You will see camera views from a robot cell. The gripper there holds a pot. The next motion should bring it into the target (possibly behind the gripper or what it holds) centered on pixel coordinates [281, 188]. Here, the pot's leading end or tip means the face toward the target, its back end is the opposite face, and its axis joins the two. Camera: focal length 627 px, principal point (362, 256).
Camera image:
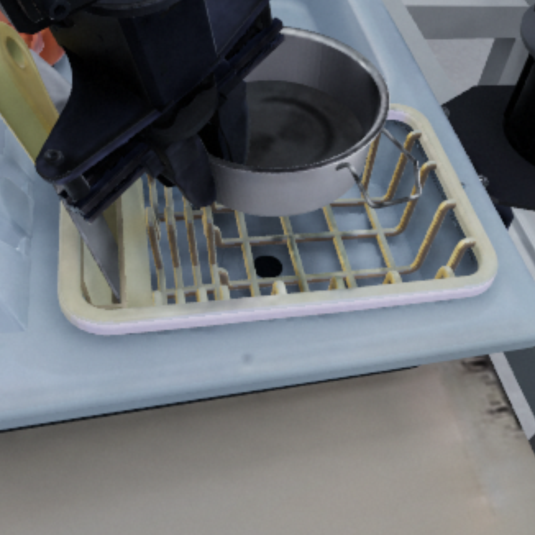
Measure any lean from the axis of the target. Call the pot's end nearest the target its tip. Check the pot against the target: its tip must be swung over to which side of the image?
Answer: Left
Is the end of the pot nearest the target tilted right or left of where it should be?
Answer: right
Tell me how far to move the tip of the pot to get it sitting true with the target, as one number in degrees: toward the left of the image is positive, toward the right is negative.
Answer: 6°
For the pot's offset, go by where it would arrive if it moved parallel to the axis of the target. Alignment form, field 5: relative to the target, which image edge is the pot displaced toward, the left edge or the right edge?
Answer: Left edge
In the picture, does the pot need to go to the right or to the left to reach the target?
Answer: It needs to go to the right.
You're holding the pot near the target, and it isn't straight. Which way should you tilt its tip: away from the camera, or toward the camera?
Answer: toward
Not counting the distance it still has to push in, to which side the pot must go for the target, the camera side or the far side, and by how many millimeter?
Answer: To the camera side, 12.5 mm.
